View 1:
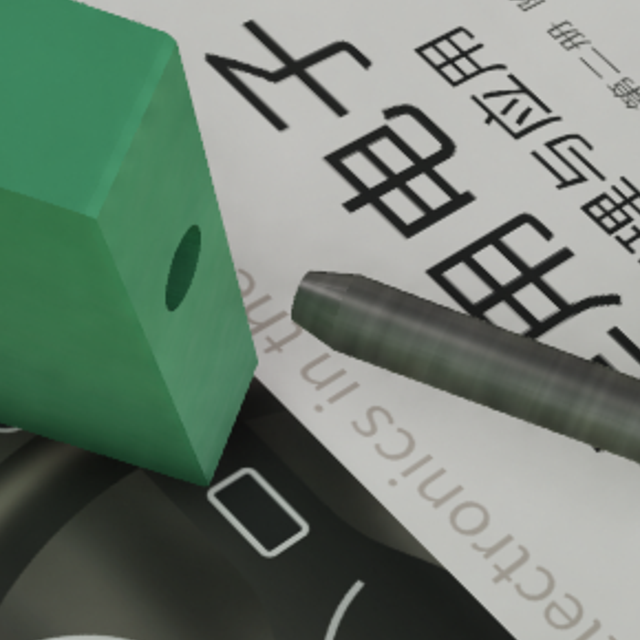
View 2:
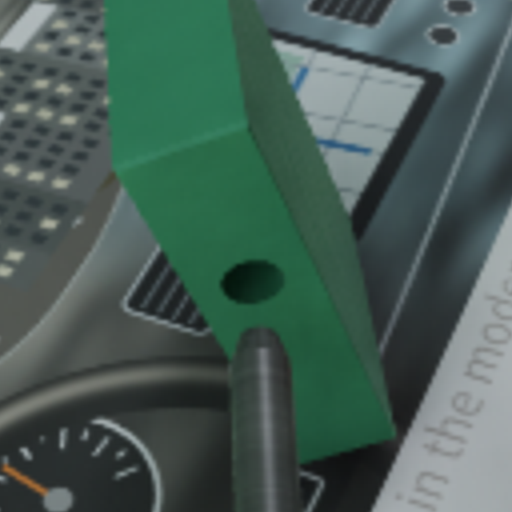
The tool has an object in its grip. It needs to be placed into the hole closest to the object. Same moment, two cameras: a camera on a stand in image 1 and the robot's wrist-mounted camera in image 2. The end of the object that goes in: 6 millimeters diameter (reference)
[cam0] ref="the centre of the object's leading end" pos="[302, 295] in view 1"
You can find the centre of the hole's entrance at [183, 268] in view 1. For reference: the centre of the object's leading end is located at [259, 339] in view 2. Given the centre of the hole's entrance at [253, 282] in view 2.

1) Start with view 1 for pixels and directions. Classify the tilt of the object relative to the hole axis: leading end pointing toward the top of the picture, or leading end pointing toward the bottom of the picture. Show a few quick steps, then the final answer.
Leading end at [302, 295]
20 mm back along its center line: [556, 390]
If it were straight, that would be at [560, 380]
The difference has a component of 10.6 px toward the bottom of the picture
At about 13.25 px/mm, that's 10.6 / 13.25 = 0.8 mm
Its back end leans asin(0.8 / 20) = 2° that way, so its leading end points toward the top of the picture
So: up

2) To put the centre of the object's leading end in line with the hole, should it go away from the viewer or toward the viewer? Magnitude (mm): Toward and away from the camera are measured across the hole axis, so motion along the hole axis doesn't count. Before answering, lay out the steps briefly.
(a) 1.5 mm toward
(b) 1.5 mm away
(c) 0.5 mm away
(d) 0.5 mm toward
View 1: leading end at [302, 295], hole at [183, 268]
View 2: leading end at [259, 339], hole at [253, 282]
Let g be the gap along the axis, d the offset away from view 1's camera, and s the offset downward in view 1
s ≈ -0.8 mm
In view 1 it looks 8.4 mm out along the axis: 0.97 g + 0.26 d = 8.4
In view 2 it looks -0.2 mm across the axis (right is positive): 0.57 d - 0.82 s = -0.2
Solving: g = 9.1 mm, d = -1.5 mm
So: b

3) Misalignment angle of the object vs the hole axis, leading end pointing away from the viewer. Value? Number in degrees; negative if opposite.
3

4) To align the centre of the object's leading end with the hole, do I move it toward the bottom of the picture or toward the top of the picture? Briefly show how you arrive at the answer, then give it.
Leading end at [302, 295], hole at [183, 268]
Gap along the axis ≈ 9.1 mm
Pushed straight in, it lands at [181, 256]
Its miss has a component of 10.8 px toward the top of the picture
Scale that way ≈ 13.51 px/mm
Offset = 10.8 / 13.51 = 0.8 mm
So: down
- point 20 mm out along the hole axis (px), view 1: [443, 353]
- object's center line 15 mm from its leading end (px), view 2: [266, 463]
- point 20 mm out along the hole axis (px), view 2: [275, 438]
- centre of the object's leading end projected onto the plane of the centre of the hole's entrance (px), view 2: [249, 272]

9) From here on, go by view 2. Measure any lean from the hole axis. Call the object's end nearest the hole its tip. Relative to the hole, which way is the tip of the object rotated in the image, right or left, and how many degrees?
Right, 4 degrees

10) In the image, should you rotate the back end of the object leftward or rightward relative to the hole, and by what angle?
Rightward, 4°
